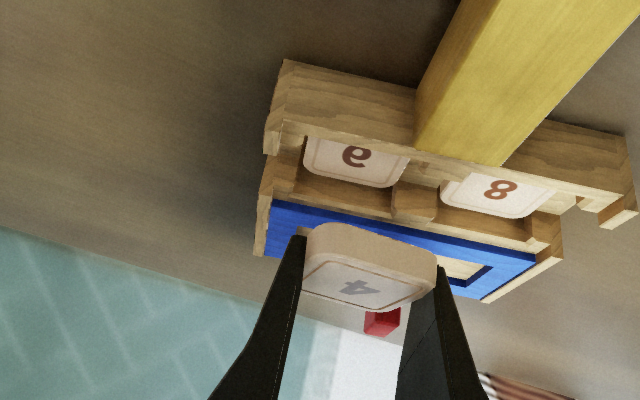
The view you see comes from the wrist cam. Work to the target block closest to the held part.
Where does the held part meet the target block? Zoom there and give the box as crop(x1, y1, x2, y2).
crop(250, 0, 590, 340)
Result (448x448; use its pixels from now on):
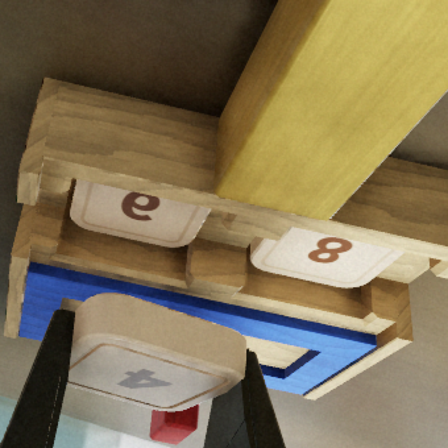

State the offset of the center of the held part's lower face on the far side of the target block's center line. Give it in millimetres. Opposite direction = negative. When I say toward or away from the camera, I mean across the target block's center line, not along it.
-7.8

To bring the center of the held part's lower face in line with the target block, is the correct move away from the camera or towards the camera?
Away

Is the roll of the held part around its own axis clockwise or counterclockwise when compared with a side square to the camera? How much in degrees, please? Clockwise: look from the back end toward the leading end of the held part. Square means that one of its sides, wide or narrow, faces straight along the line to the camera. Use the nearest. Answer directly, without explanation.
23° clockwise

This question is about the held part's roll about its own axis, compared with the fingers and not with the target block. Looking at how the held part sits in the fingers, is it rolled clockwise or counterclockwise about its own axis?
Clockwise

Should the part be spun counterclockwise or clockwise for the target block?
Counterclockwise

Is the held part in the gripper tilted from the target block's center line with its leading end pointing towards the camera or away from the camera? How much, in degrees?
1° towards

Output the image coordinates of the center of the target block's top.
[140, 206]

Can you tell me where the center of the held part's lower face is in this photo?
[143, 338]

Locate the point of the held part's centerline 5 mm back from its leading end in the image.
[140, 365]

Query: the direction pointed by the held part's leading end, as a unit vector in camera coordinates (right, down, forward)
[0.16, -0.87, 0.47]

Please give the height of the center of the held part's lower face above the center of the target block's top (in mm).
32.4

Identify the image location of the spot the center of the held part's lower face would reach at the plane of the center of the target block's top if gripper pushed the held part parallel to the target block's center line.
[163, 186]

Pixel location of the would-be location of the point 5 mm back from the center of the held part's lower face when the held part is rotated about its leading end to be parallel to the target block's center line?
[140, 365]

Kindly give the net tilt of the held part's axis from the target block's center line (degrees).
1
